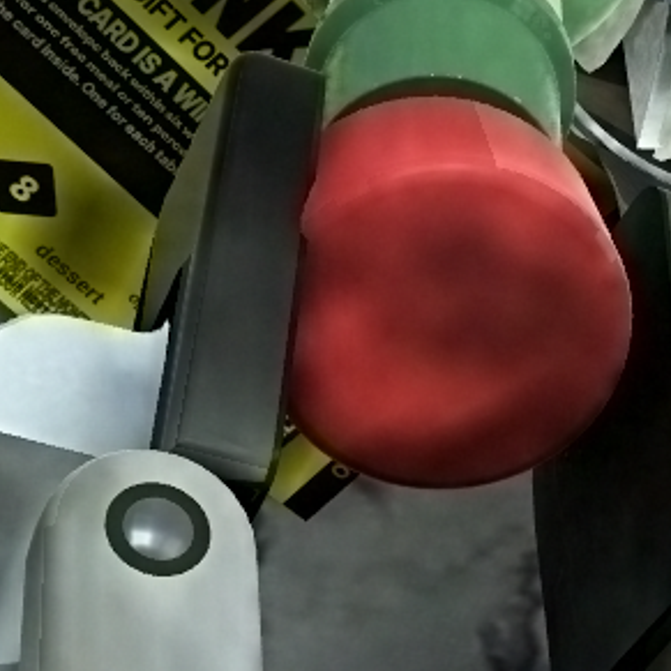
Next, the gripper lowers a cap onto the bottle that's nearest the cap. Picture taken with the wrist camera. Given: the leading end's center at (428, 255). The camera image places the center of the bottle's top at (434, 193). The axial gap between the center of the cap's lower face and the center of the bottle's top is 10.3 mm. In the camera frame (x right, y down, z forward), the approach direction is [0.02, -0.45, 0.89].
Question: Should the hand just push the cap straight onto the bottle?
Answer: Not yet. Swing the cap's back end 7° left and 5° away from the camera, pivoting on its leading end. Then guide it straight on.
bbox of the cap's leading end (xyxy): [254, 95, 599, 405]
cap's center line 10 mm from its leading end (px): (443, 317)
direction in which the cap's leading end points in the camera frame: [-0.09, -0.37, 0.92]
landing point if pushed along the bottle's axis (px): (430, 190)
